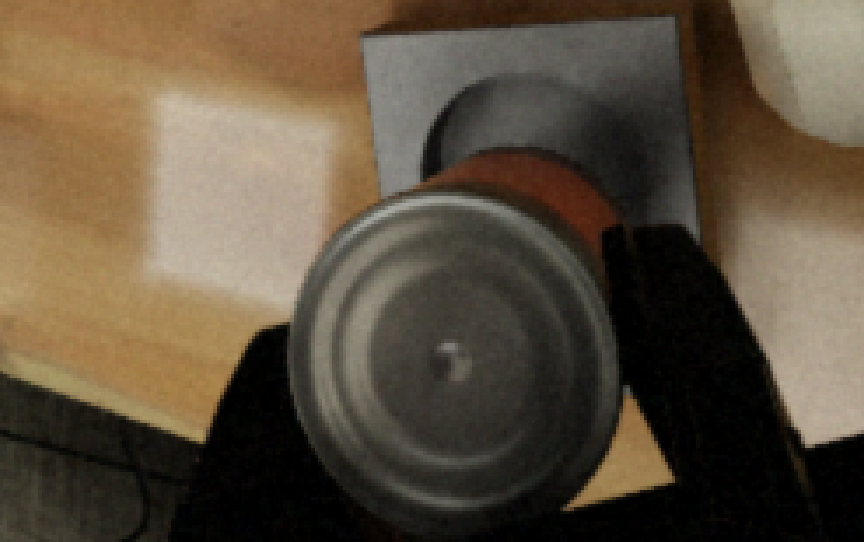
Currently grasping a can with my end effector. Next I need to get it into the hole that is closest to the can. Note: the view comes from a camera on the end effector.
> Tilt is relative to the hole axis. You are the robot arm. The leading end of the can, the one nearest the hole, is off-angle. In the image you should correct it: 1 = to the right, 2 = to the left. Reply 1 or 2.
1
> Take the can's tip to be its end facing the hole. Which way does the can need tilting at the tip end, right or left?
Right
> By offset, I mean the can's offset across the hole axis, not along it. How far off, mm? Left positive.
-4.2 mm
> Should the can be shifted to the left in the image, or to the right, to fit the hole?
It should be shifted to the left.
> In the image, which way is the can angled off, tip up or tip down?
Tip down
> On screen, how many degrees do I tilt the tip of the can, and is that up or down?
11°, up
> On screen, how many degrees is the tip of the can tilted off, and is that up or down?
11°, down
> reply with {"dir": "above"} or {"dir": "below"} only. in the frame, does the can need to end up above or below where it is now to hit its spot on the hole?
{"dir": "above"}
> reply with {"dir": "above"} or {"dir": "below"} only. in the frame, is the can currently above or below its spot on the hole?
{"dir": "below"}
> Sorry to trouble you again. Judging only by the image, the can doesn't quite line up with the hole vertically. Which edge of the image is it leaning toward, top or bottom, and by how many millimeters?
Bottom, 7.6 mm
